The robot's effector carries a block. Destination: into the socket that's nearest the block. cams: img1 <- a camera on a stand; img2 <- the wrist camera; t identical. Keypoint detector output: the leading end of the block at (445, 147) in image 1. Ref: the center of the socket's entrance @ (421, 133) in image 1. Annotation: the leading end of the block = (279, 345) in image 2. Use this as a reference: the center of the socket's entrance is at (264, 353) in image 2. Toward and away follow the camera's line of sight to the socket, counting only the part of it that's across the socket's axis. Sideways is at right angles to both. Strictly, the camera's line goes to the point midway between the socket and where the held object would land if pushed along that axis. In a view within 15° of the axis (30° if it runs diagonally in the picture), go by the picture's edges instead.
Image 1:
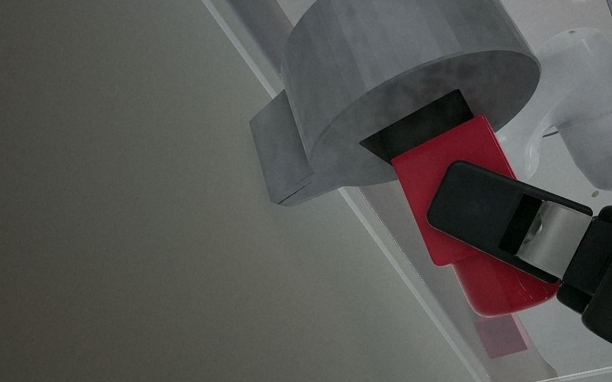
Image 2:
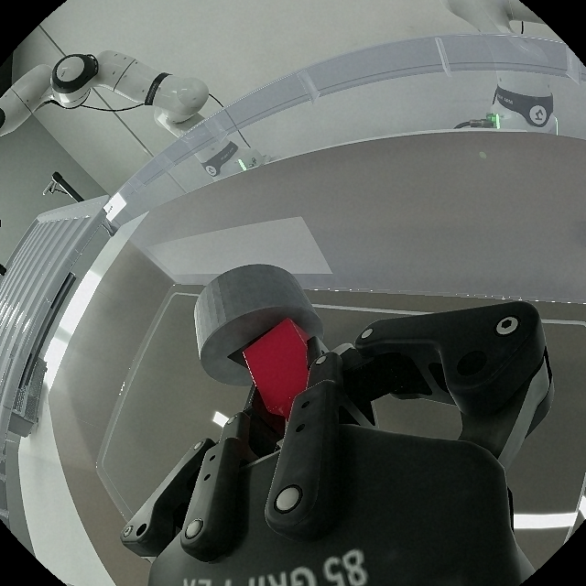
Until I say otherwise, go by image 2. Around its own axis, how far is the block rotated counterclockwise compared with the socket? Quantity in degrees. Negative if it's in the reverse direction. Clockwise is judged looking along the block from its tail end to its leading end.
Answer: 1.5

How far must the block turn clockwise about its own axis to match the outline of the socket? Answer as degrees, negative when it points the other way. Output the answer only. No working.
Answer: 1.5

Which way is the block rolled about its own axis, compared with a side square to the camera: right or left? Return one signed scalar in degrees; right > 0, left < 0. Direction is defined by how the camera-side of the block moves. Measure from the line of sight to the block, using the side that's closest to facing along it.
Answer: -17.4

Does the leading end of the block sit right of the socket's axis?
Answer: yes

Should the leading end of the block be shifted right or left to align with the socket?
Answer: left

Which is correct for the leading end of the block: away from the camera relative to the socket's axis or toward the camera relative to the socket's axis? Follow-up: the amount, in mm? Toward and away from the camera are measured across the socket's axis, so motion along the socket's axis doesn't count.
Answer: toward, 7.9 mm

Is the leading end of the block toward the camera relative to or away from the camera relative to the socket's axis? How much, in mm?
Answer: toward, 7.9 mm

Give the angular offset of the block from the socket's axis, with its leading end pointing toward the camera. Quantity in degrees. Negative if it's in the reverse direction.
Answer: -0.5

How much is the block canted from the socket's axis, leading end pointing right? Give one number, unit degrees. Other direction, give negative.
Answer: -3.9

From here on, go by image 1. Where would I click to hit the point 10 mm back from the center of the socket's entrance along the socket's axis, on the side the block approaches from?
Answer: (432, 159)

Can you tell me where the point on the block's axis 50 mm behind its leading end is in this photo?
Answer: (509, 286)

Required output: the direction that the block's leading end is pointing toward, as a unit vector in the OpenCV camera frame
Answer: [-0.30, -0.90, 0.30]

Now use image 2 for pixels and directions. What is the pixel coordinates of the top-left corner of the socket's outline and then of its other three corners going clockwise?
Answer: (226, 357), (273, 326), (300, 349), (258, 374)

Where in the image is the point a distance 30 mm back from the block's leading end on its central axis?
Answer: (302, 389)

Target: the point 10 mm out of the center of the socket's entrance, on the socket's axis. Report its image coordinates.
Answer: (269, 366)

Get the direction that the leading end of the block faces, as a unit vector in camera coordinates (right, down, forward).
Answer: [-0.40, -0.61, 0.68]

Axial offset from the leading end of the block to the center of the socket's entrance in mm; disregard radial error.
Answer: 4.0 mm

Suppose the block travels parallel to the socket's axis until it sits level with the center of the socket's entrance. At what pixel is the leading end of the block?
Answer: (277, 340)

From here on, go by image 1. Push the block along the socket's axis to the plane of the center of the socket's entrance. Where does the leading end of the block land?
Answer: (441, 138)

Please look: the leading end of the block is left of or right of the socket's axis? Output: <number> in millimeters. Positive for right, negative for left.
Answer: 5.3

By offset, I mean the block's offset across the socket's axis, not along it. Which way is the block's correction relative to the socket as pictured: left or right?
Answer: Left
